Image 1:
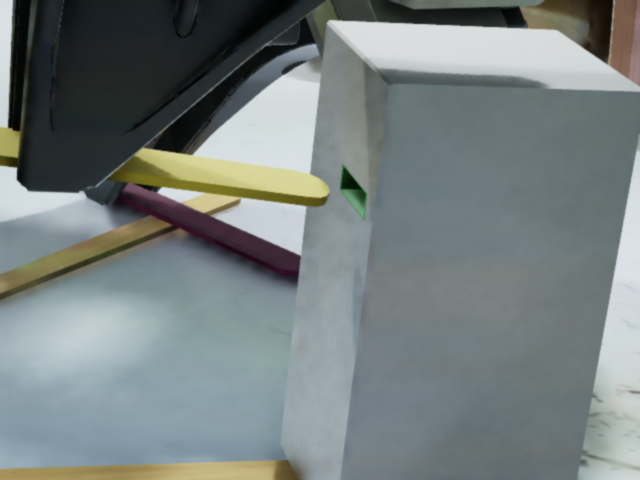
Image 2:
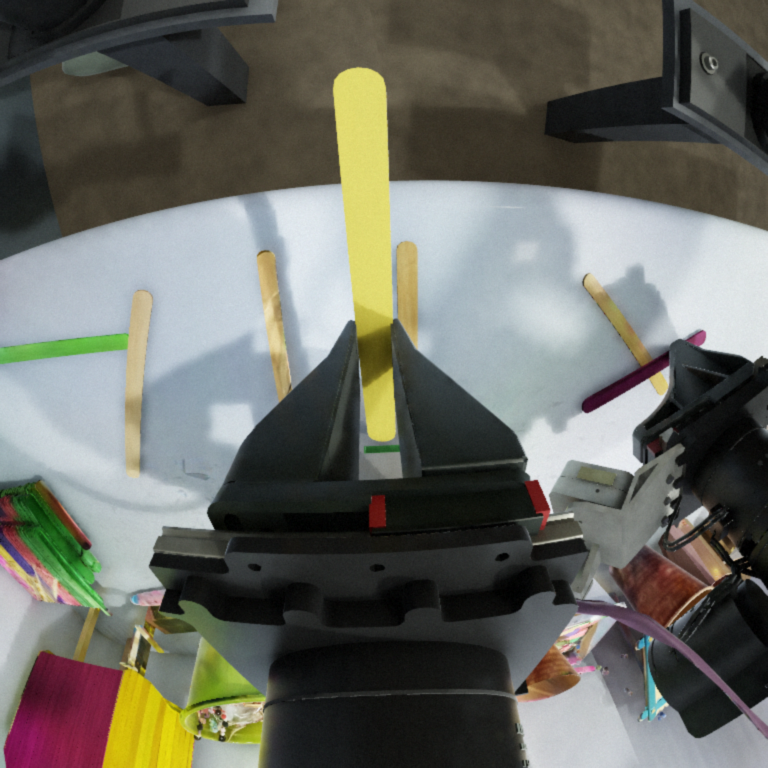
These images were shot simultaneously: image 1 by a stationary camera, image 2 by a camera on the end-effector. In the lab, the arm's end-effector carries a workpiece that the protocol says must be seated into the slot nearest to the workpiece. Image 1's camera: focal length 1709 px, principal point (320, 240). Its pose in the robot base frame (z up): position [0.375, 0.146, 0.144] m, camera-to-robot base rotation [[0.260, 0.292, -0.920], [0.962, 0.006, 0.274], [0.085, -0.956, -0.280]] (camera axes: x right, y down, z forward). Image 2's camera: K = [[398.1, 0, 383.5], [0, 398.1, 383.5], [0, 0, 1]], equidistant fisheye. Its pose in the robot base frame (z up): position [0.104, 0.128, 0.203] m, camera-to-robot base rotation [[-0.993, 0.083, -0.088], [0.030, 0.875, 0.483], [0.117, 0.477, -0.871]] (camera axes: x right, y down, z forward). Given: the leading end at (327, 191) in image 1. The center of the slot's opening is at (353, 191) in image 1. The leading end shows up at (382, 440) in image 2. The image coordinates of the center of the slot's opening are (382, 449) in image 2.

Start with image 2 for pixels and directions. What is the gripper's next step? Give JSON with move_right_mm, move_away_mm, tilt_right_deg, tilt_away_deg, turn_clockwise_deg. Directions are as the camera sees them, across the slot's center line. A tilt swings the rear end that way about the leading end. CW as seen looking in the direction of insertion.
{"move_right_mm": 0.0, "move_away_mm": -0.1, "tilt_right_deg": 1, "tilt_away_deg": 8, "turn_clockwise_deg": -4}

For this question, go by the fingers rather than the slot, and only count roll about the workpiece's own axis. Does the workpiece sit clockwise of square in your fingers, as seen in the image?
Yes

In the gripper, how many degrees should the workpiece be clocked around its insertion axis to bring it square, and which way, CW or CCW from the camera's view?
3° CCW
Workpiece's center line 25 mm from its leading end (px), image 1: (192, 172)
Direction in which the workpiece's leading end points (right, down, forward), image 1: [0.93, 0.12, 0.34]
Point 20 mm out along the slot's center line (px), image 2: (381, 410)
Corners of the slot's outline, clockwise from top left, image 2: (365, 446), (399, 445), (400, 451), (365, 453)
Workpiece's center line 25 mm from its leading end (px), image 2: (379, 394)
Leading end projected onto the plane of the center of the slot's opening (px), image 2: (383, 448)
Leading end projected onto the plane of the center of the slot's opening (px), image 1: (353, 191)
